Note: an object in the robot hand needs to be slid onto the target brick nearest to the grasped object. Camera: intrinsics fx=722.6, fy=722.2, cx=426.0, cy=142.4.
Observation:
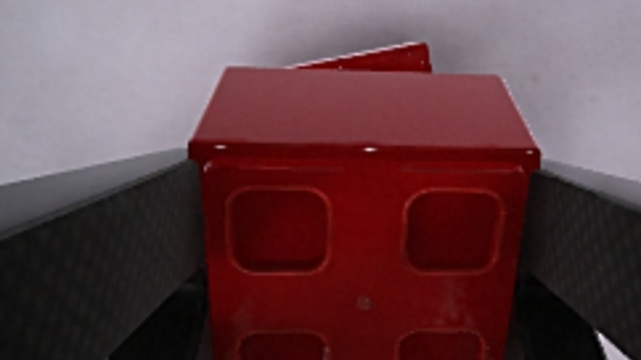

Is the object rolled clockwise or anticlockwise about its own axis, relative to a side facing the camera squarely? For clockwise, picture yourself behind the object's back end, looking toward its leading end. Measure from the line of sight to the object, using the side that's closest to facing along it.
clockwise

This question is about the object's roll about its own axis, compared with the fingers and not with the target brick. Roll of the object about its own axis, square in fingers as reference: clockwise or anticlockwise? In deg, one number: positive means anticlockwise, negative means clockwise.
0

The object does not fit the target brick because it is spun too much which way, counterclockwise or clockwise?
clockwise

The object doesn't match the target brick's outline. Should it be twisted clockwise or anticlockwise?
anticlockwise

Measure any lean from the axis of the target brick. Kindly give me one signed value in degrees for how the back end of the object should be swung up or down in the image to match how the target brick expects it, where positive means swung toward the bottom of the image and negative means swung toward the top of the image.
-18°

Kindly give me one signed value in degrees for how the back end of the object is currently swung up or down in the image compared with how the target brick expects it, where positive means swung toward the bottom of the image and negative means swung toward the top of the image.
+18°

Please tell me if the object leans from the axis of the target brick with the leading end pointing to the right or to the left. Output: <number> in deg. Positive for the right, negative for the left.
+1
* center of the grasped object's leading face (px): (361, 192)
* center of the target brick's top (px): (345, 165)
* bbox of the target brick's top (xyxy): [227, 51, 456, 277]
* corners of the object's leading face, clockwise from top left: (222, 65), (503, 74), (477, 297), (235, 298)
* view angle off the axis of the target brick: 10°
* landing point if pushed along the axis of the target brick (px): (358, 164)
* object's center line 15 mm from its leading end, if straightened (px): (365, 223)
